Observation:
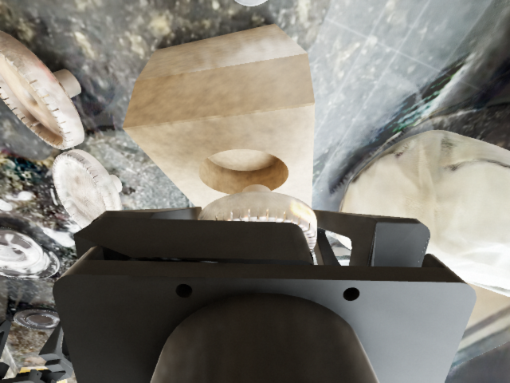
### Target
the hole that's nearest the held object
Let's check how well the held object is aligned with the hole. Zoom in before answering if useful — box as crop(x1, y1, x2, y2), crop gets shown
crop(130, 60, 360, 290)
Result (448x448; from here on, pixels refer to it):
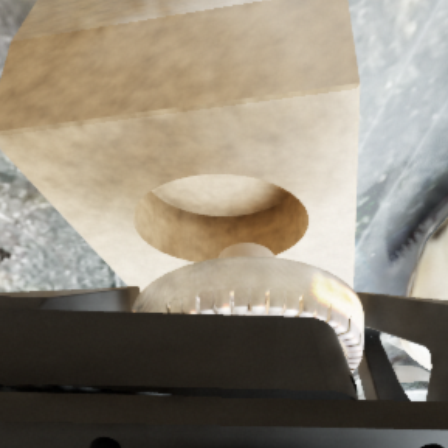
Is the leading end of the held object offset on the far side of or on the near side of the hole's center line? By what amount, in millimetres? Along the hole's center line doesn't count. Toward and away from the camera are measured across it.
1.2 mm to the near side
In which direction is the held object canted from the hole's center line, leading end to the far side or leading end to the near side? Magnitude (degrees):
9° to the far side
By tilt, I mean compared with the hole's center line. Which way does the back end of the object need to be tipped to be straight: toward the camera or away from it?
The back end needs to be tipped away from the camera.
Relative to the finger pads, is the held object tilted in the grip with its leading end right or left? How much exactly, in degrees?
1° left
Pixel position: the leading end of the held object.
(246, 259)
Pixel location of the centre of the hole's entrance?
(221, 226)
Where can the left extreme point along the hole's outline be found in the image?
(134, 225)
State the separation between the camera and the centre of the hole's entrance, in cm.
18.0 cm
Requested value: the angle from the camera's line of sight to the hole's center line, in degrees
60
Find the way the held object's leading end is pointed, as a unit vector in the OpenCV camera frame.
[-0.01, -0.81, 0.59]
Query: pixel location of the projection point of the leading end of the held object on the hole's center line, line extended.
(220, 260)
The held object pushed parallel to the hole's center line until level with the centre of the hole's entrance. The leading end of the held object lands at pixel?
(245, 224)
